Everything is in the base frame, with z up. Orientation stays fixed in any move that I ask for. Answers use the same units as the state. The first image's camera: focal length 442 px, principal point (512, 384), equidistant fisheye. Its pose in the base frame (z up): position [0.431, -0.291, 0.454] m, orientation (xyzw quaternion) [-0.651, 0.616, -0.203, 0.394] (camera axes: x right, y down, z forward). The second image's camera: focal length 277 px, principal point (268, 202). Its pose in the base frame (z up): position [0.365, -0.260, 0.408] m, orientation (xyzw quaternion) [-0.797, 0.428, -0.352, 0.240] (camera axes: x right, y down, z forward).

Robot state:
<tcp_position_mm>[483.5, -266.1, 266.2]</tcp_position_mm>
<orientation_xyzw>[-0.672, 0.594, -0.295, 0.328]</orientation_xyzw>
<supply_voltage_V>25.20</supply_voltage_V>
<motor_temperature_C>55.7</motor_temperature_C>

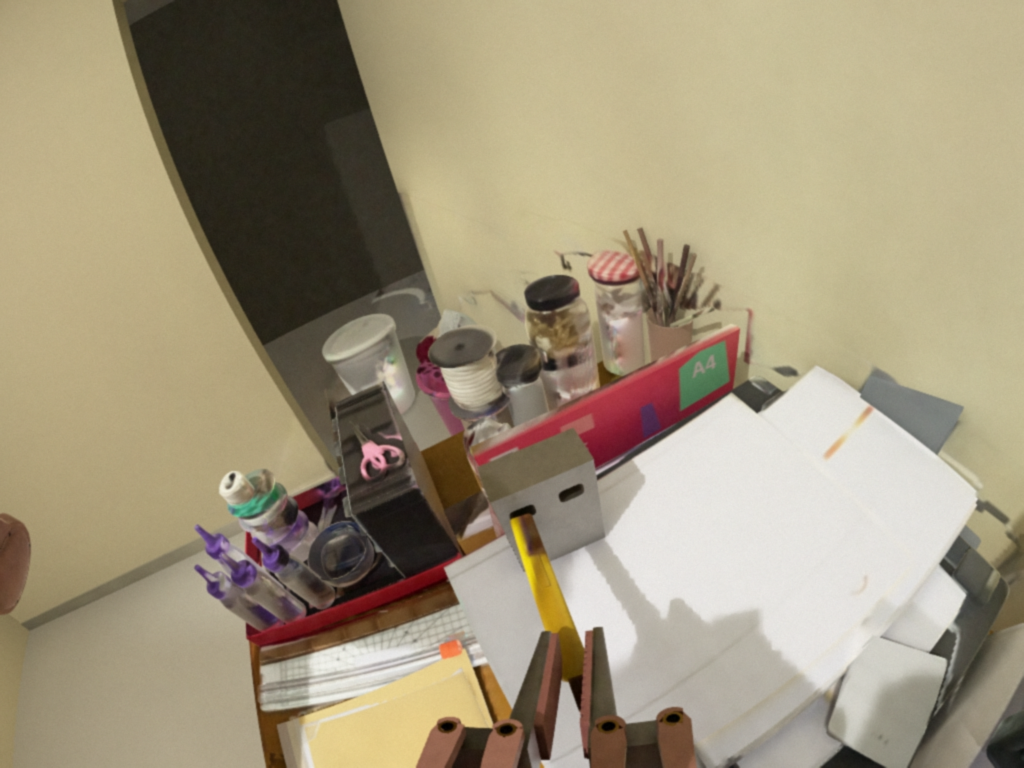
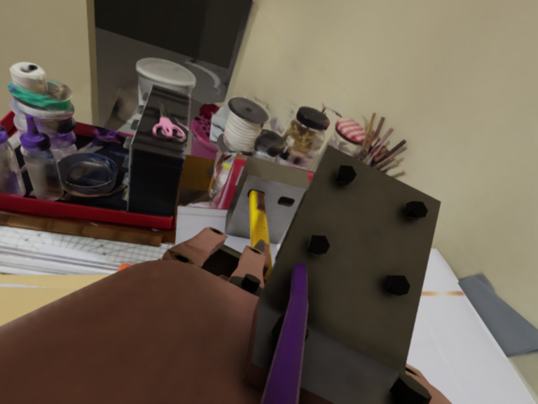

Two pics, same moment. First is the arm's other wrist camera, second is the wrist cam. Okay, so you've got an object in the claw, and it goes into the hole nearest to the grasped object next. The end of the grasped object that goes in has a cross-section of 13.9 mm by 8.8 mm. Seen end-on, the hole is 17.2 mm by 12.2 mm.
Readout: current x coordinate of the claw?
483.5 mm
